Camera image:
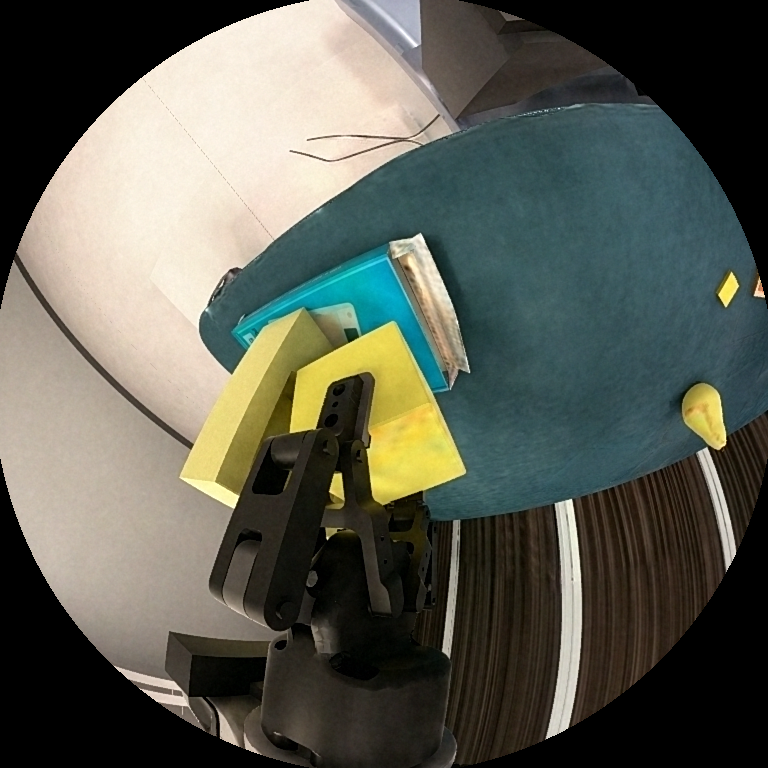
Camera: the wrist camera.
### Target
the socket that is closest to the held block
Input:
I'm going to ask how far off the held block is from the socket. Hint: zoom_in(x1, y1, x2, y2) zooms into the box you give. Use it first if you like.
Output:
zoom_in(130, 290, 450, 610)
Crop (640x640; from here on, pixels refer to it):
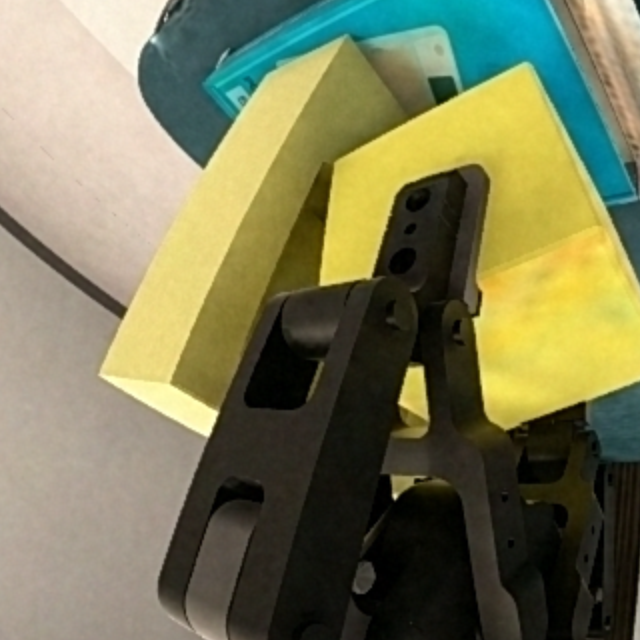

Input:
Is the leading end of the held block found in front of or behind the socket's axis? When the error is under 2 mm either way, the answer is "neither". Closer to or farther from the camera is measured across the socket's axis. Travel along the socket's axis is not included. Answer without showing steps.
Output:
neither
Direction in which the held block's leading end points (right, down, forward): [-0.89, 0.43, 0.16]
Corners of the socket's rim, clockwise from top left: (323, 157), (437, 279), (399, 452), (238, 359)

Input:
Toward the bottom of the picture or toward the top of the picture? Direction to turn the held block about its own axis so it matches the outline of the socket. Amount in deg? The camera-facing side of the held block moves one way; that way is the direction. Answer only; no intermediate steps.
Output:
Up, 0.4 degrees
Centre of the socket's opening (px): (359, 312)
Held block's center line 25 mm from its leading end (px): (463, 277)
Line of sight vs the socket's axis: 49.1 degrees

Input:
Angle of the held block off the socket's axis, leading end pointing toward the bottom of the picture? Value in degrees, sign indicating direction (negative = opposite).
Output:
15.2
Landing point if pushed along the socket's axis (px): (358, 311)
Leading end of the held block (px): (394, 307)

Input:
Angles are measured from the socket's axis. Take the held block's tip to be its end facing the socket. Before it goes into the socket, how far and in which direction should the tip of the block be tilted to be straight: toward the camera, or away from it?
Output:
10.4° away from the camera

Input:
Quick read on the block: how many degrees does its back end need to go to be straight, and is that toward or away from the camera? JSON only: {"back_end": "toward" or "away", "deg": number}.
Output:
{"back_end": "toward", "deg": 10.4}
